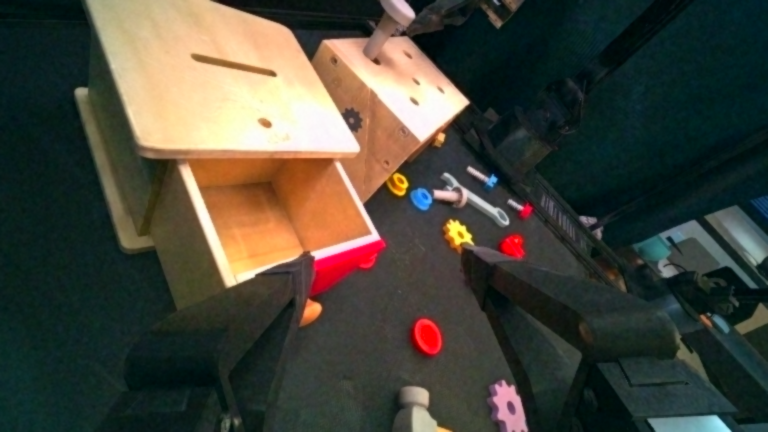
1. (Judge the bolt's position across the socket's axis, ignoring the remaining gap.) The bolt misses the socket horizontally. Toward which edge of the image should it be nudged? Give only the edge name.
right
